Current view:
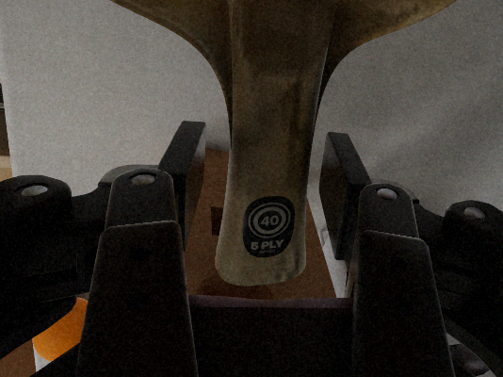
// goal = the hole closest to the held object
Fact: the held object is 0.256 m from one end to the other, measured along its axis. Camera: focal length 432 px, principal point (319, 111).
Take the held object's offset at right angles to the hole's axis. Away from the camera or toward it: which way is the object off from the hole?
toward

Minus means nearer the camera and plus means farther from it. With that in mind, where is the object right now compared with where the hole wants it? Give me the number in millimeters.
-5.5 mm

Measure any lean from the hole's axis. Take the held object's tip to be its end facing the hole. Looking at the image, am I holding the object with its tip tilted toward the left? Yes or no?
No

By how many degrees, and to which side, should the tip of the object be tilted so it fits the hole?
15° to the left

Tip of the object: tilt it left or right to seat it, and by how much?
Left by 15°

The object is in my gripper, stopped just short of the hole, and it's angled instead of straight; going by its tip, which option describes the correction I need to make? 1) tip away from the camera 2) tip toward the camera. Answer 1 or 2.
2

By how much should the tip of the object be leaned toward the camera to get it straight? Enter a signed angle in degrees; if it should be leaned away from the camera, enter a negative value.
5°

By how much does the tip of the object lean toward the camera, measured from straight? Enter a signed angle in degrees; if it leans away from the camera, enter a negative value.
-5°
